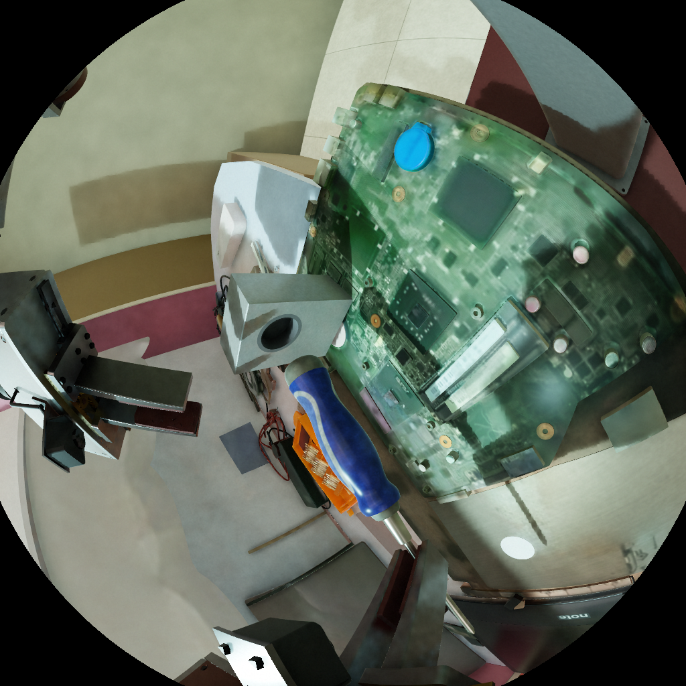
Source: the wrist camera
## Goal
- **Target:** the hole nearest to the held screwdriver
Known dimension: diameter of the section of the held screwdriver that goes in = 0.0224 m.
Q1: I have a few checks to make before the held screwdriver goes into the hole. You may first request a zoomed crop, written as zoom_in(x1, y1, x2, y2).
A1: zoom_in(210, 260, 430, 480)
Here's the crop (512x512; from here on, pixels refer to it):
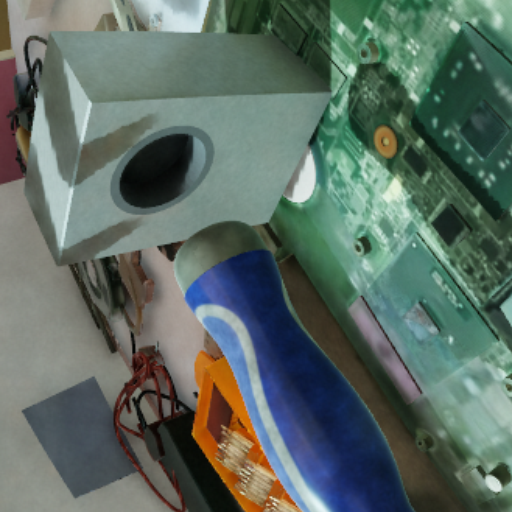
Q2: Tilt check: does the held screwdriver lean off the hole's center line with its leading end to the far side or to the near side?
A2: near side
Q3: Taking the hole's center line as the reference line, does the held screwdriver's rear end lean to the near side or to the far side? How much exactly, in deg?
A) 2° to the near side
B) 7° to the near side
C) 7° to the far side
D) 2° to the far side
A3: C
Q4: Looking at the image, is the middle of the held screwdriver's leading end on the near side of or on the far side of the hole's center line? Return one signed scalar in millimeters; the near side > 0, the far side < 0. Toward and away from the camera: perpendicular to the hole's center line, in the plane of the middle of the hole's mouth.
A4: -0.1
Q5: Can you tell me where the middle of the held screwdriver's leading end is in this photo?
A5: [206, 236]
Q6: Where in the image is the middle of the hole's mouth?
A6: [163, 172]
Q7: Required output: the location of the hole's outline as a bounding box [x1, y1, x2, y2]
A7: [119, 133, 205, 207]
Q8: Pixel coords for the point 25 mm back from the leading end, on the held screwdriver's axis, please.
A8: [255, 325]
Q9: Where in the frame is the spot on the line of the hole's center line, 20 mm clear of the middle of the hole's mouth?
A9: [200, 225]
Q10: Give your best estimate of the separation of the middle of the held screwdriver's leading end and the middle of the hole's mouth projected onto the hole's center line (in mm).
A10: 23.4
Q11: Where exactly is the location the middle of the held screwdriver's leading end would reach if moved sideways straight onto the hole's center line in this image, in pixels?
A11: [206, 235]
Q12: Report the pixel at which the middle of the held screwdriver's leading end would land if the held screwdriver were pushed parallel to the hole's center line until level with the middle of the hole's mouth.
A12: [163, 172]
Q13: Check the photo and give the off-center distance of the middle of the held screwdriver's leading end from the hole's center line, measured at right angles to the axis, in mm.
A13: 0.1
